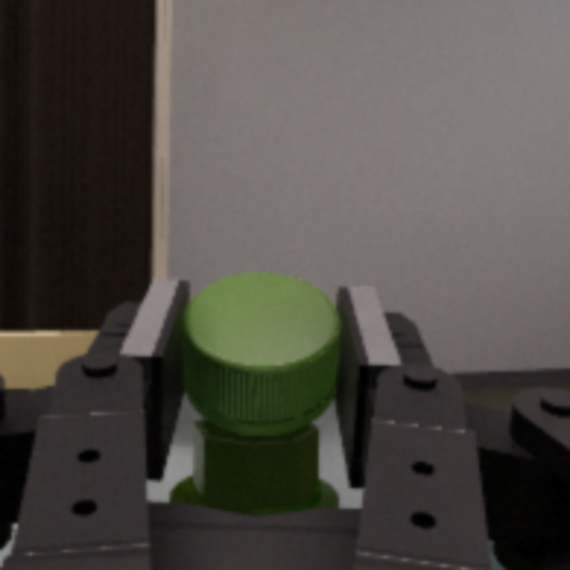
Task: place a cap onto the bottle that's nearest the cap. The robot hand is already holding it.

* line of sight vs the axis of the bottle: 73°
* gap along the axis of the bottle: 9.6 mm
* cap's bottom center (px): (260, 377)
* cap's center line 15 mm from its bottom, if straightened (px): (261, 302)
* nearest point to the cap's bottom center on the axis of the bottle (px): (257, 377)
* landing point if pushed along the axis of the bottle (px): (259, 425)
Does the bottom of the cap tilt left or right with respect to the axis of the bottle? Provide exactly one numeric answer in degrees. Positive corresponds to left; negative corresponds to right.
0
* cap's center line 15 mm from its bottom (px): (261, 319)
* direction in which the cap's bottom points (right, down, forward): [-0.03, 0.83, 0.55]
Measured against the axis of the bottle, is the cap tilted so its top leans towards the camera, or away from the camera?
towards
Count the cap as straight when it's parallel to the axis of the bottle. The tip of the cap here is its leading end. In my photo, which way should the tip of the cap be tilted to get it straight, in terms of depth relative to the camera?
Toward the camera
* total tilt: 31°
